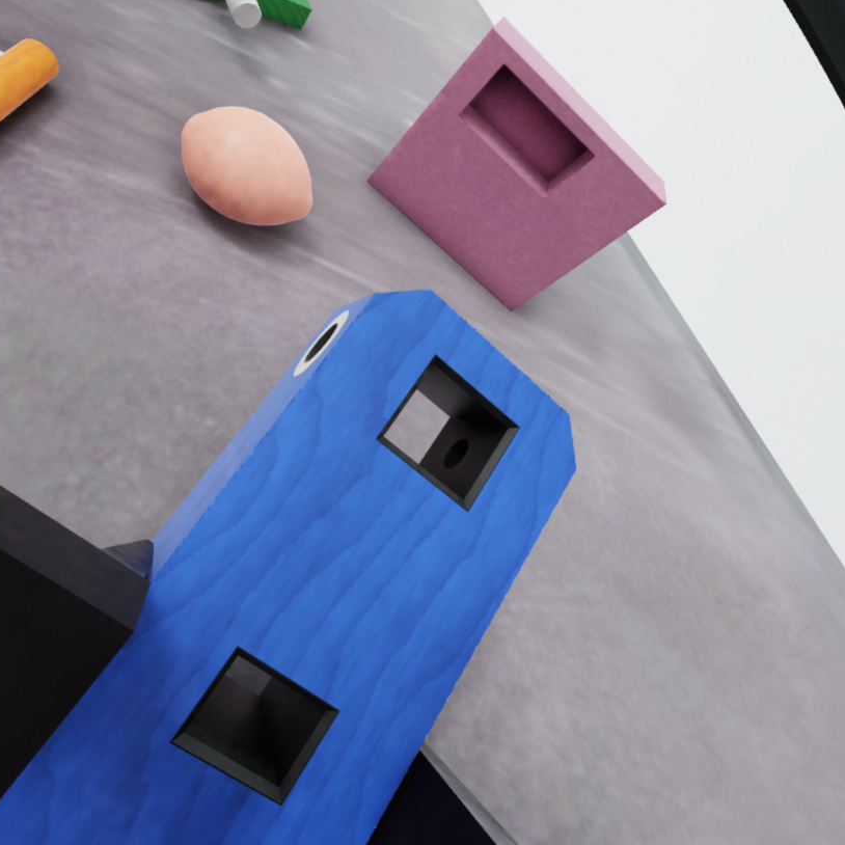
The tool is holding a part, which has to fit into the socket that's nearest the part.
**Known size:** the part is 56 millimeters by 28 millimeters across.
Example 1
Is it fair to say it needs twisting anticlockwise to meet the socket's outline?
Yes
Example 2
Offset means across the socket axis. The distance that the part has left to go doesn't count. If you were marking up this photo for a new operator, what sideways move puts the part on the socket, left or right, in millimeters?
Left, 8.6 mm
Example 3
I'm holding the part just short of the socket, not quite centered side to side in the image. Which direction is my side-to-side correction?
Leftward.
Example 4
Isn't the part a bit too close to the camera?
Yes
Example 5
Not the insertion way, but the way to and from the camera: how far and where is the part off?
9.4 mm too close to the camera
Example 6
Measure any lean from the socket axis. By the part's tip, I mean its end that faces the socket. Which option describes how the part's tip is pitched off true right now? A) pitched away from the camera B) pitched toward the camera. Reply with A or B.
B
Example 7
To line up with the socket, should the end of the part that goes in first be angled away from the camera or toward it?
away
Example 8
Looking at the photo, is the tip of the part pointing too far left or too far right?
It's pointing too far right.
